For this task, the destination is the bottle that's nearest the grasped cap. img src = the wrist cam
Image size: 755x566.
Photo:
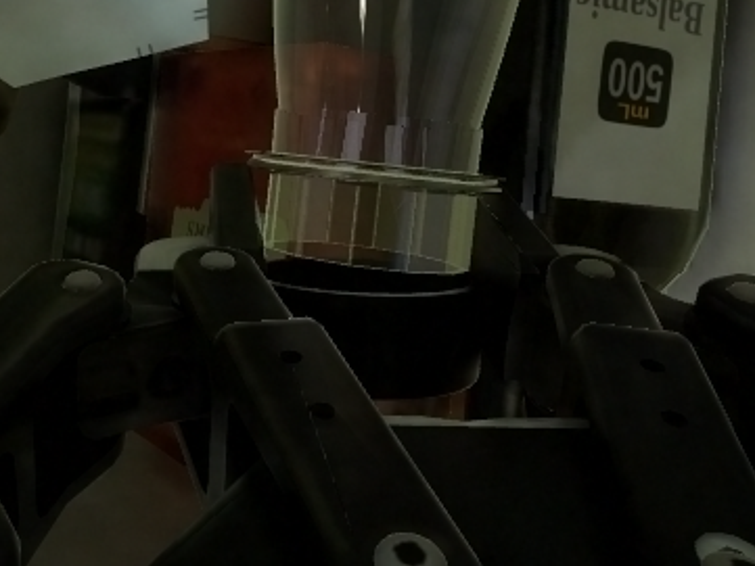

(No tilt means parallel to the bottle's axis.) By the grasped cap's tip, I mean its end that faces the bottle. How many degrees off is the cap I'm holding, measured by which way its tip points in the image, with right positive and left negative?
-5°
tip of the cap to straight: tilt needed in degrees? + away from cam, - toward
+2°
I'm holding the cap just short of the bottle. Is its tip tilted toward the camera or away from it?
Toward the camera.
